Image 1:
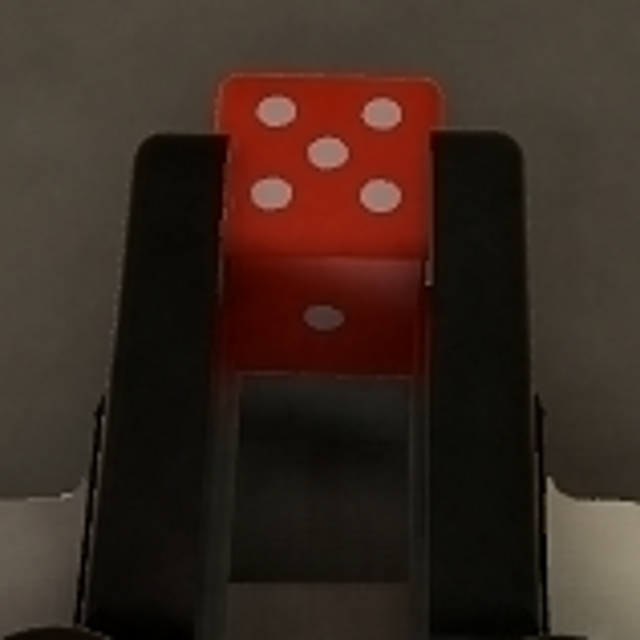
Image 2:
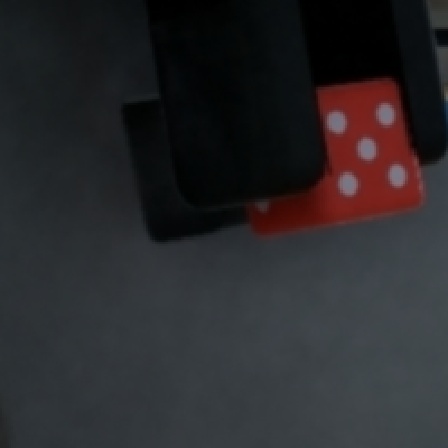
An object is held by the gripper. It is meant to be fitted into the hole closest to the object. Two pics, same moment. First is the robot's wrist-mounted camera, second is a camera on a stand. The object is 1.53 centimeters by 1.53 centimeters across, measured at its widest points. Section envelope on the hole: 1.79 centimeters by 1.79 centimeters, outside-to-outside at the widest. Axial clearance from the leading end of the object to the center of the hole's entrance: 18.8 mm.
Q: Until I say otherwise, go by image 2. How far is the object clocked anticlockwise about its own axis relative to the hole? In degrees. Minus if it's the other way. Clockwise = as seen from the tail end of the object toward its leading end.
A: -1

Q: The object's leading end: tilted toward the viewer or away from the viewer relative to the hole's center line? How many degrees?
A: Away, 2°

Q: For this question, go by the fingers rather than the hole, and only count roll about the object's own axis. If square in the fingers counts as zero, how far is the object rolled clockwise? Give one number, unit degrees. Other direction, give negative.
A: 0

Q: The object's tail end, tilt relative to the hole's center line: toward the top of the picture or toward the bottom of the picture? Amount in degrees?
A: Down, 1°

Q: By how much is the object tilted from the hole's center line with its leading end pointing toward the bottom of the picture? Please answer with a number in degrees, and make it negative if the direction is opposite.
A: -1
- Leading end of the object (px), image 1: x=327, y=293
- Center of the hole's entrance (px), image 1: x=330, y=475
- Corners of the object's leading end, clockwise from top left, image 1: x=226, y=206, x=435, y=211, x=435, y=387, x=212, y=381
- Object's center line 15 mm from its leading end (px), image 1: x=327, y=155
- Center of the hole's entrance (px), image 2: x=194, y=161
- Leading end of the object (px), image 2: x=289, y=165
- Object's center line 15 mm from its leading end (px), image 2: x=365, y=149
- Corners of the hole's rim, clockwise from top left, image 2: x=118, y=99, x=237, y=80, x=267, y=220, x=149, y=245
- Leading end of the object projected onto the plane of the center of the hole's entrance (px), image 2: x=198, y=187
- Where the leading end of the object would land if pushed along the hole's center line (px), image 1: x=333, y=438
